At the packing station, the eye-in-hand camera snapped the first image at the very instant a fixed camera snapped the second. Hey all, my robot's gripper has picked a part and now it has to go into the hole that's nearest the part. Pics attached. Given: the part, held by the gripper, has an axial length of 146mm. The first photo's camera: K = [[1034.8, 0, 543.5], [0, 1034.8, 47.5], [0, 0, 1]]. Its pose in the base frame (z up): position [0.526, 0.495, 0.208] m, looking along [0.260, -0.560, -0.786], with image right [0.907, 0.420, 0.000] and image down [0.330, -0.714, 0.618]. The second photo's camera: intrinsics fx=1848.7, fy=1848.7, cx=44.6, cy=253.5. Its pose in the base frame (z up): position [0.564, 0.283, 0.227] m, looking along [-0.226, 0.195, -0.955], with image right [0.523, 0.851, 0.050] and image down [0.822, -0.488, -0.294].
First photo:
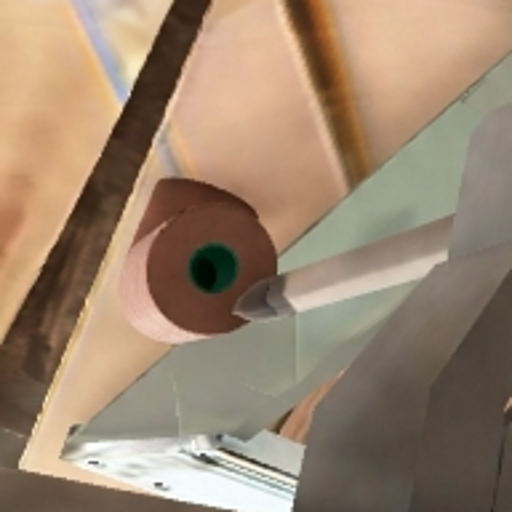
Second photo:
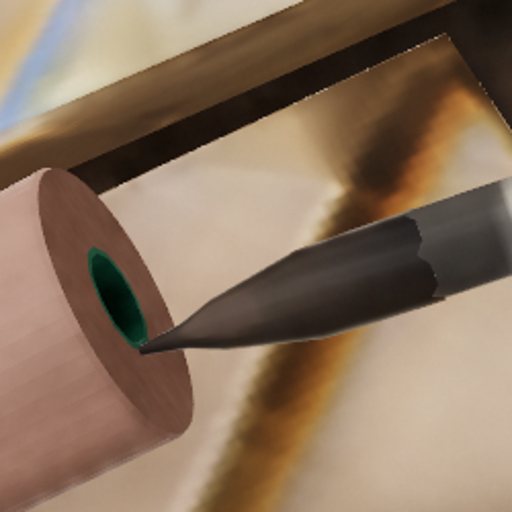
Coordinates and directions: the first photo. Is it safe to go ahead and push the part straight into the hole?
Not yet. Tilt the part's tail end 8.4° left and 3.5° down in the image, pivoting on its leading end. Shift the part 4.0 mm left and 8.5 mm up in the image. Then push it straight in.
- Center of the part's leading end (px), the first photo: [232, 311]
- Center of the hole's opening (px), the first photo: [213, 268]
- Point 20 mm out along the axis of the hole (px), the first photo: [238, 257]
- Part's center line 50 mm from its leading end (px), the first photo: [352, 273]
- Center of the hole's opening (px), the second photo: [118, 298]
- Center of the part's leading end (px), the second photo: [139, 351]
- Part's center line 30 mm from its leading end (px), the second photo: [490, 233]
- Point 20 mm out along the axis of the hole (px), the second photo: [320, 195]
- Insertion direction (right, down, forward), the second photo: [-0.84, 0.44, 0.32]
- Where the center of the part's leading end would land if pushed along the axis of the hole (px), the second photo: [118, 361]
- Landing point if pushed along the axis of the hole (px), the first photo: [229, 311]

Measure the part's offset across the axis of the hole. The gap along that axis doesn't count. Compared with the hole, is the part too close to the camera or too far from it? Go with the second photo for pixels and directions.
Too close

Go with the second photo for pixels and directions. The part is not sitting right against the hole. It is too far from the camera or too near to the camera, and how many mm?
Too near to the camera, by 8.0 mm.

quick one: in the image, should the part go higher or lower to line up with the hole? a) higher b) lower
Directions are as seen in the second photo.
a

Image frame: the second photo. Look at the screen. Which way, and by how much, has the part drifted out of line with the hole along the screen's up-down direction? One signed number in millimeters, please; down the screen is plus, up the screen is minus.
+4.8 mm
